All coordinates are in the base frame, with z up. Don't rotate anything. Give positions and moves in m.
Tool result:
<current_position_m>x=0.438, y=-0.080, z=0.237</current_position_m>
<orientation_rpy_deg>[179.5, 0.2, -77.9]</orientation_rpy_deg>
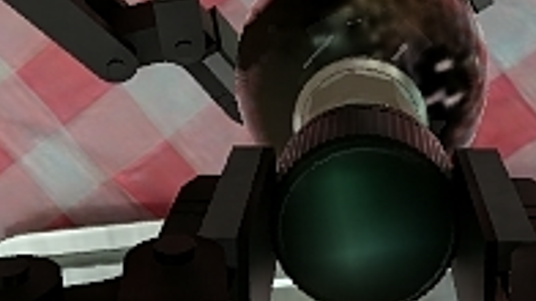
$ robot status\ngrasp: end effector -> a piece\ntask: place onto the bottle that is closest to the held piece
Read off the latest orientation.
[179.5, 0.2, -77.9]
